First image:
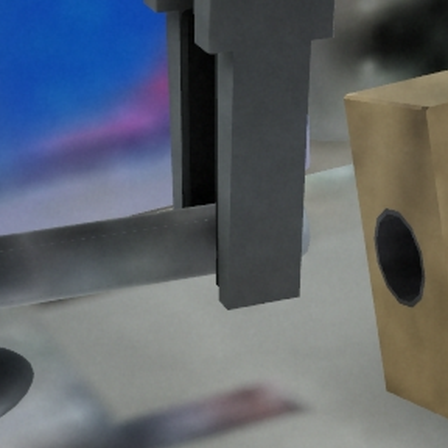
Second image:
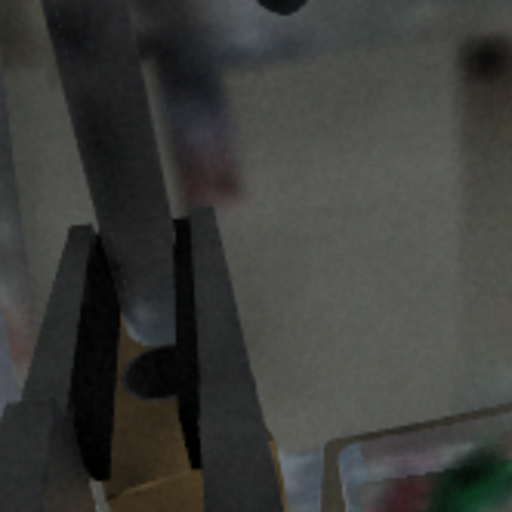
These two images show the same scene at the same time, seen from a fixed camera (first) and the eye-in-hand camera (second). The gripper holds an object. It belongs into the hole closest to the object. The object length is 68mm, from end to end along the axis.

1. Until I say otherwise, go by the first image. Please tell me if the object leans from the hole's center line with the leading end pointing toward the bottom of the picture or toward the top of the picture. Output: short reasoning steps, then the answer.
Leading end at (299, 225)
50 mm back along its center line: (26, 268)
If it were straight, that would be at (32, 295)
The difference has a component of 28.0 px toward the top of the picture
At about 6.04 px/mm, that's 28.0 / 6.04 = 4.6 mm
Its rear end leans asin(4.6 / 50) = 5° that way, so its leading end points toward the bottom of the picture
Answer: Down
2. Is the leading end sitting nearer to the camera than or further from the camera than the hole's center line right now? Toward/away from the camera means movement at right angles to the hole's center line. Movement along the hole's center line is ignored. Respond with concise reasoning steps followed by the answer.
The first image: leading end at (299, 225), hole at (399, 258)
The second image: leading end at (159, 326), hole at (165, 371)
Let g be the gap along the axis, d the offset away from the first image's camera, and s the offset downward in the first image
s ≈ -10.2 mm
In the first image it looks 15.4 mm out along the axis: 0.9 g + 0.44 d + 0.01 s = 15.4
In the second image it looks 1.2 mm across the axis (right is positive): 0.95 d - 0.31 s = 1.2
Solving: g = 18.2 mm, d = -2.1 mm
Answer: Nearer
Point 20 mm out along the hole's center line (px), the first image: (300, 285)
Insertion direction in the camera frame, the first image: [0.91, -0.25, 0.33]
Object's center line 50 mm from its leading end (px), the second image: (97, 61)
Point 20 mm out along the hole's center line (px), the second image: (142, 290)
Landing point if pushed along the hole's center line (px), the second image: (180, 401)
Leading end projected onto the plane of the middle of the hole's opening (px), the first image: (389, 201)
